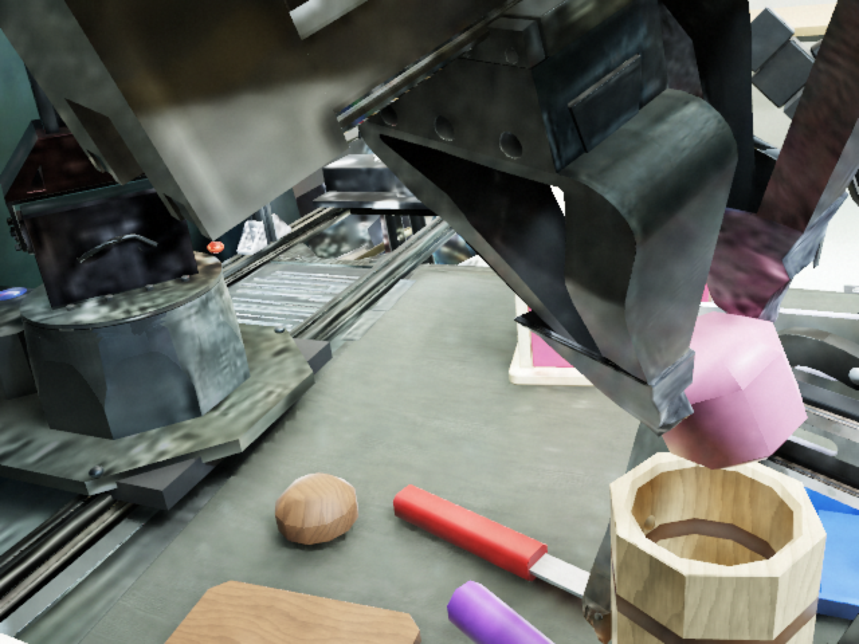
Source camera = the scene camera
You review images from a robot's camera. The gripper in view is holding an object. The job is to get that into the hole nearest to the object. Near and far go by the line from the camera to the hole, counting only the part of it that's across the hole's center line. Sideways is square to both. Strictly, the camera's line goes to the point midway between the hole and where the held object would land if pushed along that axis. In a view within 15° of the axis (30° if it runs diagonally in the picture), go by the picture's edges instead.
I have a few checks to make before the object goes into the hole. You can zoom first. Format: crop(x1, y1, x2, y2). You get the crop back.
crop(449, 220, 859, 630)
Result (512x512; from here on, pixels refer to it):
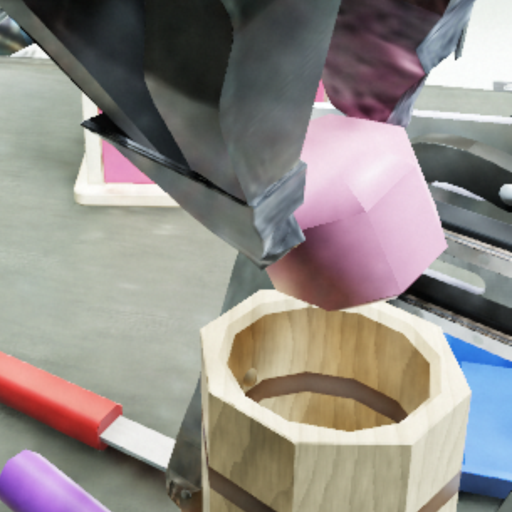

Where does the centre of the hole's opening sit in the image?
(328, 358)

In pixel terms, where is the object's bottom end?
(364, 268)

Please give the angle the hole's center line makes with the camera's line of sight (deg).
53°

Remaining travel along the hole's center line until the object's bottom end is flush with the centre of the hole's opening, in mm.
18.4 mm

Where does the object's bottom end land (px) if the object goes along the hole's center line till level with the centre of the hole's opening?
(358, 358)

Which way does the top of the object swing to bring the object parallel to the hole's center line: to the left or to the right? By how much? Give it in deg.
Right, 21°

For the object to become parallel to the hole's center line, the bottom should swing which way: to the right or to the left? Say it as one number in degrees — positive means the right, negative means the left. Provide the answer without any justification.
-21

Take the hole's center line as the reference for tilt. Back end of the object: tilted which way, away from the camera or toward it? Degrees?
Toward the camera, 8°

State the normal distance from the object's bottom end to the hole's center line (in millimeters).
5.1 mm
